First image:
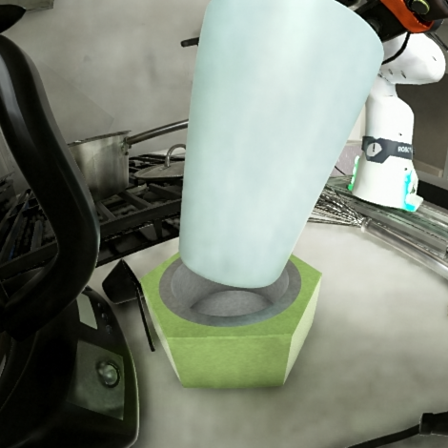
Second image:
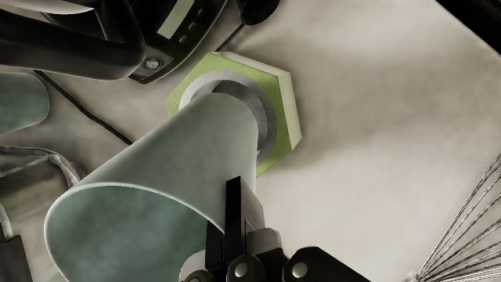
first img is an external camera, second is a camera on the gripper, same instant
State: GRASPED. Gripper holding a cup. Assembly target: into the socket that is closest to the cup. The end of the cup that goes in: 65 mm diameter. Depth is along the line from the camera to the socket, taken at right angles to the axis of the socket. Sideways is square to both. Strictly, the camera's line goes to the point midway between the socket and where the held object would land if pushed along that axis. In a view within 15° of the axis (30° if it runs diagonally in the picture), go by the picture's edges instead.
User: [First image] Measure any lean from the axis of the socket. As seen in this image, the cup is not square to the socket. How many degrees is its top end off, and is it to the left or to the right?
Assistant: 16 degrees, to the right

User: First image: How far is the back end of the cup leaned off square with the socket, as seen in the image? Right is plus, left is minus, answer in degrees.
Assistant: 16°

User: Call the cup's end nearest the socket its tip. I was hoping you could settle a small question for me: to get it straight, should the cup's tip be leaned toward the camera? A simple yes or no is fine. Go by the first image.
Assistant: No

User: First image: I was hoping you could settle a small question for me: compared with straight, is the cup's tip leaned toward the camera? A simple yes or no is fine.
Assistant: Yes
